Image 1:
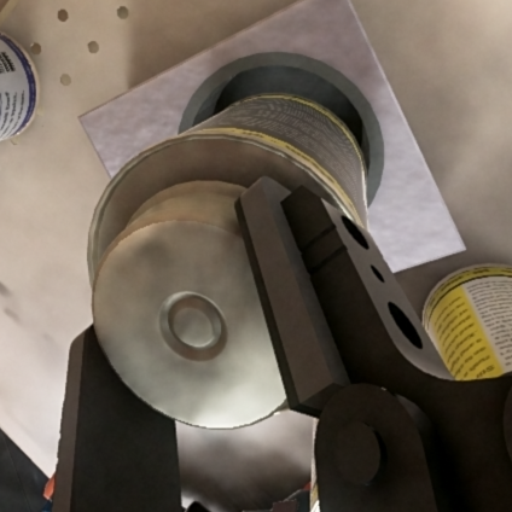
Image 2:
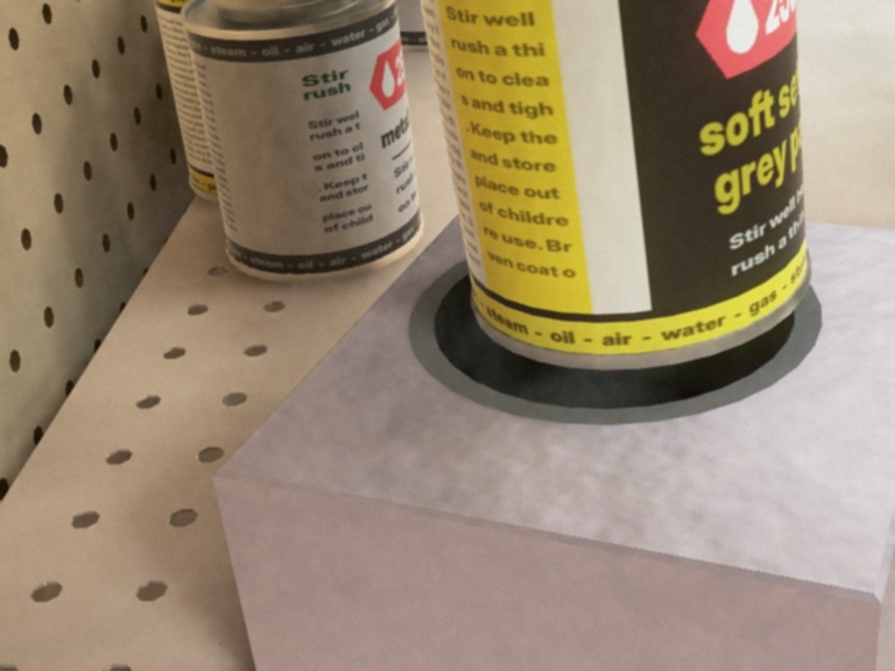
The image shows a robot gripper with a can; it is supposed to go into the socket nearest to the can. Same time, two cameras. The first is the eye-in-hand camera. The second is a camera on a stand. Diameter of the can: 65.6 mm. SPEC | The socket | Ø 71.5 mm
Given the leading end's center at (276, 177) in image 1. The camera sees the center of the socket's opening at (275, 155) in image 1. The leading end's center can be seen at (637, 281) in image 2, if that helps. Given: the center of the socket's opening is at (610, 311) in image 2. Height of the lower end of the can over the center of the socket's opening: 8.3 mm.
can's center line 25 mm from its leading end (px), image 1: (264, 199)
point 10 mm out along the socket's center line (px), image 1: (272, 163)
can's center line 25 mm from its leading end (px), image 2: (624, 163)
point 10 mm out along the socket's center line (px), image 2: (609, 266)
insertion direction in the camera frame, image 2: [0.10, 0.86, 0.49]
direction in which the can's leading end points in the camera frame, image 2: [0.17, 0.86, 0.48]
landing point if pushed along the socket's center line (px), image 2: (638, 318)
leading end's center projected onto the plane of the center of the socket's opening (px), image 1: (279, 170)

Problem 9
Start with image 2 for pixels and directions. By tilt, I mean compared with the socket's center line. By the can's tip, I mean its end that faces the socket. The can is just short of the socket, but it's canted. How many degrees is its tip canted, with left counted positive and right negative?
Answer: -4°

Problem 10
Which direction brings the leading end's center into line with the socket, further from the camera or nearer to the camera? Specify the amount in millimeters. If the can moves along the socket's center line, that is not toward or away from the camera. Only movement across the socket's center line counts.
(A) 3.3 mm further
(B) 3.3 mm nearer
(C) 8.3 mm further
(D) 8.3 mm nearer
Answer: A

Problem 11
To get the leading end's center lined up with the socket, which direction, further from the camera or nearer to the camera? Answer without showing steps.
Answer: further
